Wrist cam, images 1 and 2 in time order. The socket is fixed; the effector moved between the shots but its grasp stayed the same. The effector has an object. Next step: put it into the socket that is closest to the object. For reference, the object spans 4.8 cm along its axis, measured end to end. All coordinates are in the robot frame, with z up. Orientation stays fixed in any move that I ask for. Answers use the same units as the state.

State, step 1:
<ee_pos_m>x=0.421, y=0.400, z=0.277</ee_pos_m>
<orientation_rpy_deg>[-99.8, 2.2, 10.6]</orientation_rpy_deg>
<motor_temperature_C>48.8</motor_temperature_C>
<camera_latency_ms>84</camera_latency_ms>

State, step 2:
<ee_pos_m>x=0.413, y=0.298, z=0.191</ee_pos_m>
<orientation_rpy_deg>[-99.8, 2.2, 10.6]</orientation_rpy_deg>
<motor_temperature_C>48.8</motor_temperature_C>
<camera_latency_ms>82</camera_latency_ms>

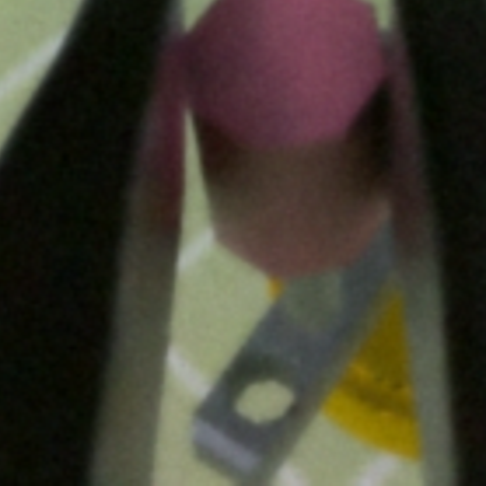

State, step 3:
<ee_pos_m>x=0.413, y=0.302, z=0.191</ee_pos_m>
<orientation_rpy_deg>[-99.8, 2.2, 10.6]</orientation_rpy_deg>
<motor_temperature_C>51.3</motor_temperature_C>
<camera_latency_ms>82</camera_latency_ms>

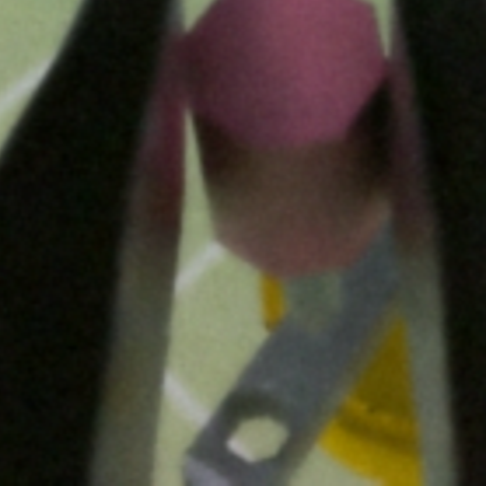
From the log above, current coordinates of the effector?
x=0.413, y=0.302, z=0.191

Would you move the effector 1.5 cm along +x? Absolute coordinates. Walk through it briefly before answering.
Now at x=0.413, y=0.302, z=0.191
Move by x=0.015, y=0.000, z=0.000
x: 0.413 + 0.015 = 0.428
y: 0.302 + 0.000 = 0.302
z: 0.191 + 0.000 = 0.191
=> x=0.428, y=0.302, z=0.191

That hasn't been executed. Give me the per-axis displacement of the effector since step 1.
x=-0.008, y=-0.098, z=-0.086

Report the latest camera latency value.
82 ms
